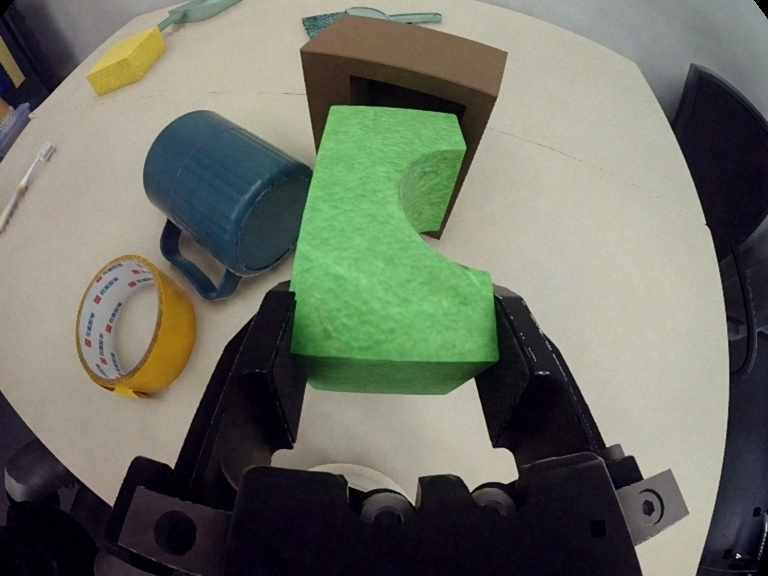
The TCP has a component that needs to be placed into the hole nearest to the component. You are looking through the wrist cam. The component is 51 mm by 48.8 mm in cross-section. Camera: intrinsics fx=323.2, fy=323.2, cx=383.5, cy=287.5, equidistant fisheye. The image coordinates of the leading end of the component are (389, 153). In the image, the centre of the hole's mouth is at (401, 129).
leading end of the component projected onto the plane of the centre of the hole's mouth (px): (401, 130)
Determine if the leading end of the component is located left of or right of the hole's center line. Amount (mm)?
right, 0.5 mm
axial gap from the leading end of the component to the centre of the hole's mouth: 17.2 mm
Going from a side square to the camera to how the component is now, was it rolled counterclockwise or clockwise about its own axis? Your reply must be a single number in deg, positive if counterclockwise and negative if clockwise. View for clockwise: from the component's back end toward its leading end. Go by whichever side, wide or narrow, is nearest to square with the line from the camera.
-3.8
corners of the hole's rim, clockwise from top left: (349, 75), (466, 105), (443, 178), (352, 150)
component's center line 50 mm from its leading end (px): (388, 242)
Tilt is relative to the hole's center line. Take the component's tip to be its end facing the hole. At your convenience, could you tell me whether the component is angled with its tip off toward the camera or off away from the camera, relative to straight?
Away
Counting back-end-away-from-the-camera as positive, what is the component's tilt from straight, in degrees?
-13.4 degrees
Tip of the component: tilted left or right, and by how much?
Left by 15.8°
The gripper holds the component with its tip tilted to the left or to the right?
The tip is tilted to the left.
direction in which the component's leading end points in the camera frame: [0.02, -0.88, 0.47]
